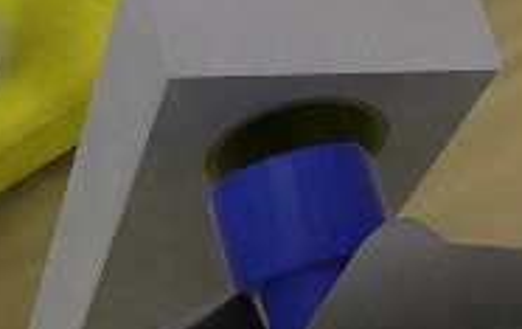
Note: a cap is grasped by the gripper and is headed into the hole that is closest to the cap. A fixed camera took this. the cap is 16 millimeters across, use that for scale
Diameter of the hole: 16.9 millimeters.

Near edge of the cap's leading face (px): (282, 152)
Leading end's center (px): (286, 171)
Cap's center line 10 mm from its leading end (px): (316, 270)
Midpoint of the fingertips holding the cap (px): (339, 317)
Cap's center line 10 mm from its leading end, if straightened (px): (309, 264)
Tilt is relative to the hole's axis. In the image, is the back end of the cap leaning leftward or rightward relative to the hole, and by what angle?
Rightward, 2.6°
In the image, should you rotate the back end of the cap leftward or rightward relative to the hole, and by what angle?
Leftward, 2.6°
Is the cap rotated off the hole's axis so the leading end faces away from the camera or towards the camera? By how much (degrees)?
16.3 degrees towards
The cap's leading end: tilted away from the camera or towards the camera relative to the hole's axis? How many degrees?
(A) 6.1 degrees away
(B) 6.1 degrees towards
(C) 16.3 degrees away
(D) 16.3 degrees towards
D
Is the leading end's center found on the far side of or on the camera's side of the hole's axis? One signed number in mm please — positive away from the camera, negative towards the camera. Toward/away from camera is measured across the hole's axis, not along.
-5.5
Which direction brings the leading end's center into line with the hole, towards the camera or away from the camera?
Away
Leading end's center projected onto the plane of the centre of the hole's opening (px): (275, 127)
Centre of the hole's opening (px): (297, 149)
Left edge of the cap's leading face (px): (205, 195)
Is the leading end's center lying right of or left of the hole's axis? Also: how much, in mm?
1.6 mm left
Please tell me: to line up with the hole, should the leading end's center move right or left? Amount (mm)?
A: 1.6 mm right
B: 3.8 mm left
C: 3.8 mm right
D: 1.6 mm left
A
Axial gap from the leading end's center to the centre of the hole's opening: 5.1 mm
